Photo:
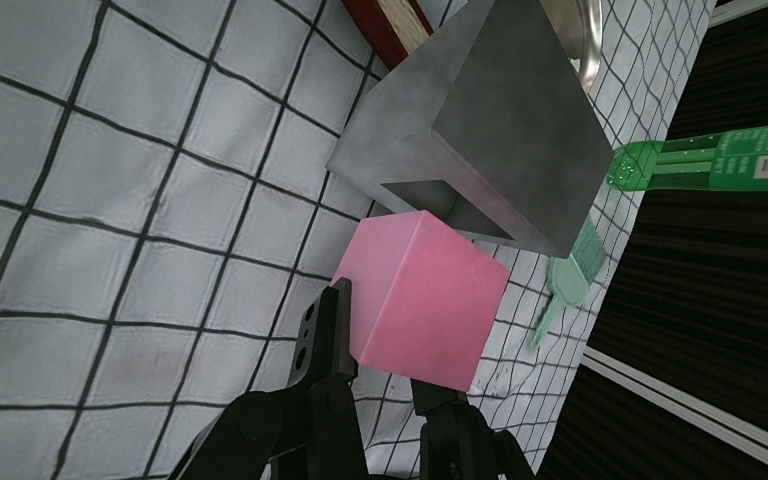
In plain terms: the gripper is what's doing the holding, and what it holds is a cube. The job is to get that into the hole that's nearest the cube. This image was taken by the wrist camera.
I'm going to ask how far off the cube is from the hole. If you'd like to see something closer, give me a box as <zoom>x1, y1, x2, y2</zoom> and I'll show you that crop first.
<zoom>320, 80, 620, 380</zoom>
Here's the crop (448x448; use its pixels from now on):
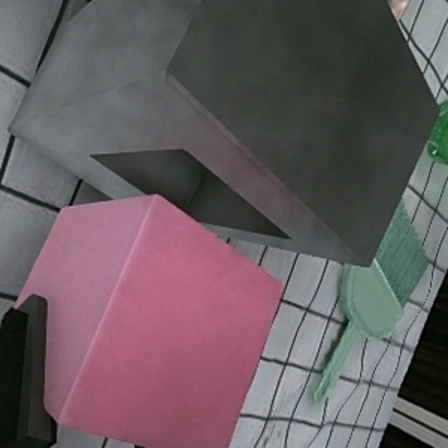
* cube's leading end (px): [163, 240]
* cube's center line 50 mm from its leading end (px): [98, 403]
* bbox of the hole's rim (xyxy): [87, 148, 294, 240]
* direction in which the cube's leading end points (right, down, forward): [0.40, -0.89, 0.20]
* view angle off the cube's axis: 74 degrees
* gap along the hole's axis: 18.8 mm
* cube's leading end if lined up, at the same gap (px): [158, 243]
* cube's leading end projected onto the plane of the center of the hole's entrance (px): [190, 186]
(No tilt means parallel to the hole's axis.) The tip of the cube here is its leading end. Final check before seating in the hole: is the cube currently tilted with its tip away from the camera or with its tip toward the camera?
It is tilted with its tip 8° away from the camera.
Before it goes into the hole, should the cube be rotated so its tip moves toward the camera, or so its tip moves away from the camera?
It should be rotated so its tip moves toward the camera.
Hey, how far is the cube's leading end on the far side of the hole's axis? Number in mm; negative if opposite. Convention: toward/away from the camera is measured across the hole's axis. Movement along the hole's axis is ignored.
-11.6
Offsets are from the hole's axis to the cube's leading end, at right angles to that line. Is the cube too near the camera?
Yes
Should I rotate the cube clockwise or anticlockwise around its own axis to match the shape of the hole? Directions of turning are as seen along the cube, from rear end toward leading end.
clockwise
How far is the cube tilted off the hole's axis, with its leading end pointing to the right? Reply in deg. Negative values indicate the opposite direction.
-4
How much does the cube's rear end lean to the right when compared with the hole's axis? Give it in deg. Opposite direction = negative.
4
